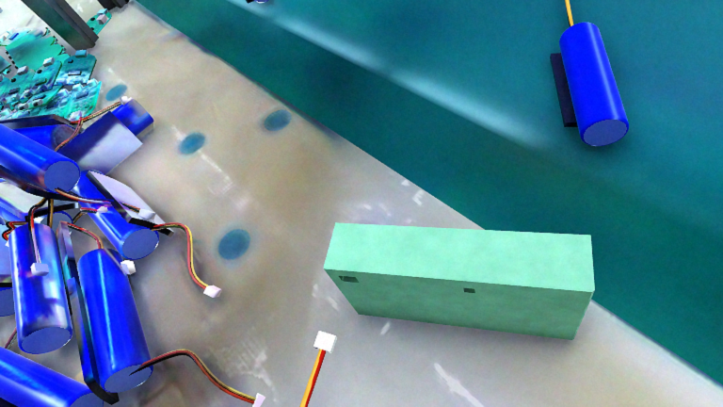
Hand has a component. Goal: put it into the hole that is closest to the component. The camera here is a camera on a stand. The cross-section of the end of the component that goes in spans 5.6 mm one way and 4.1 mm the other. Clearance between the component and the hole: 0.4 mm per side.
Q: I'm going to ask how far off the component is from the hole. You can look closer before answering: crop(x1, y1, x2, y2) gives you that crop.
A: crop(230, 217, 420, 407)
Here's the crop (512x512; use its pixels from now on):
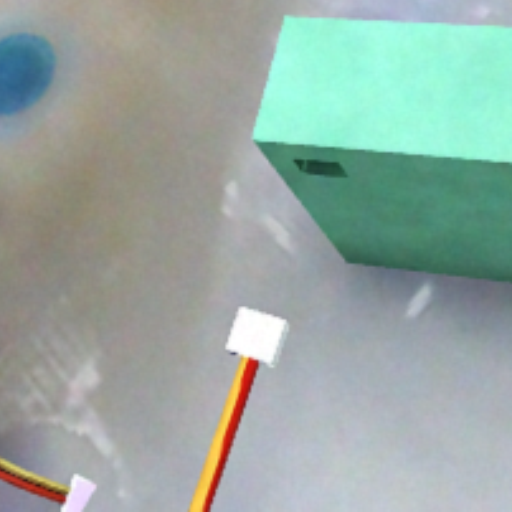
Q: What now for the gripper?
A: Tilt the component's back end 6° right, pivoting on its leading end. Roll it 10° counterclockwise, as seen from its back end. Move the component 0.23 cm right and 0.25 cm farther from the camera. Then push it straight in.
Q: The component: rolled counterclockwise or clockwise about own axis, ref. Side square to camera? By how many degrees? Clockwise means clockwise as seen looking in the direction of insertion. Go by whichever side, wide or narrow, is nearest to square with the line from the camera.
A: Counterclockwise, 14°
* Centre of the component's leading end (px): [266, 315]
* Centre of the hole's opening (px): [320, 168]
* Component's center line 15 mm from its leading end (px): [218, 446]
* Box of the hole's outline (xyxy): [292, 158, 347, 177]
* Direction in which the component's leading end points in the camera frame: [0.31, -0.81, 0.49]
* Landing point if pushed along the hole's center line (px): [304, 157]
